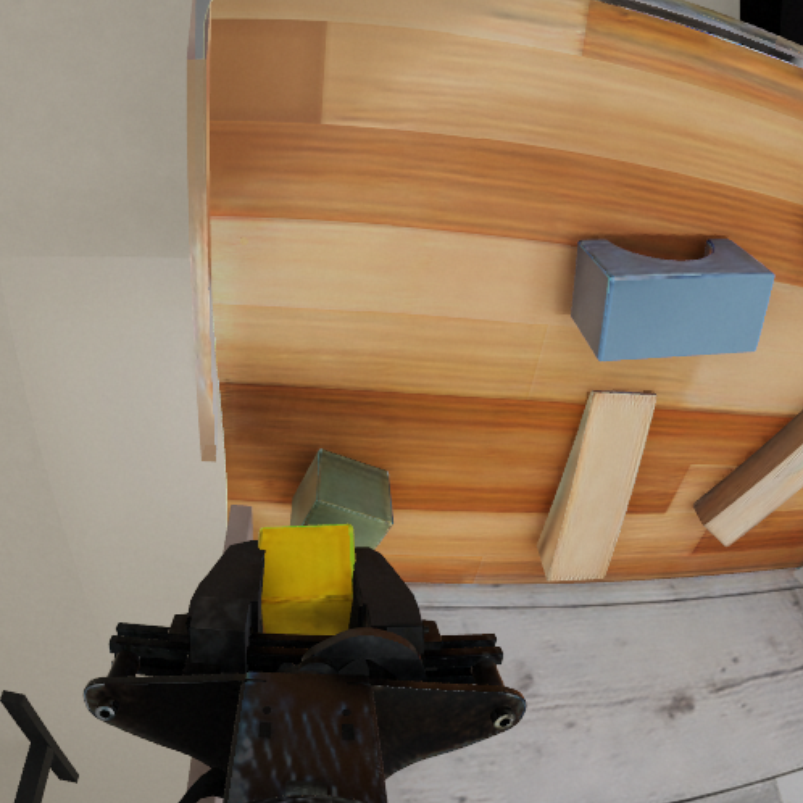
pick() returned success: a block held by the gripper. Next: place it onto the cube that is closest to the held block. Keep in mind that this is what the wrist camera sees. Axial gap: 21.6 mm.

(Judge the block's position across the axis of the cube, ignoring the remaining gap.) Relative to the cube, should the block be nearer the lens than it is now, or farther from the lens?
Farther

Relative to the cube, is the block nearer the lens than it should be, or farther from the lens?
Nearer

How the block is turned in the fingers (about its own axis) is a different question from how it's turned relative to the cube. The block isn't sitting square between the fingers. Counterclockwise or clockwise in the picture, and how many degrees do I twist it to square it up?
Clockwise, 6°

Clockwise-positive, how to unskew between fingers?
+6°

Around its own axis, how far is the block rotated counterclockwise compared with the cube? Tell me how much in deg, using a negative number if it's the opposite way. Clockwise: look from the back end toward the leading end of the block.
+26

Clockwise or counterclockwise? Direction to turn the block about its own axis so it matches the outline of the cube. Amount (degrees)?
clockwise, 26°

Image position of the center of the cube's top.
(339, 538)

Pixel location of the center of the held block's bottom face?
(309, 553)

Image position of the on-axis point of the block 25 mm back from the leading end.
(308, 617)

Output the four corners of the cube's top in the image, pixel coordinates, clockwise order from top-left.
(317, 500), (395, 524), (359, 572), (286, 551)

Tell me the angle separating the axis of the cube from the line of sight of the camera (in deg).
48°

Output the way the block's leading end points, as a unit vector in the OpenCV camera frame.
[0.01, -0.59, 0.81]

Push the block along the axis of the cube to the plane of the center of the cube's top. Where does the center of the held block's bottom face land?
(310, 506)

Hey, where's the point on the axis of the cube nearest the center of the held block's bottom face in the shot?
(339, 585)

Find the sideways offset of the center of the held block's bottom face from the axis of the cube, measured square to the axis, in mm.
19 mm
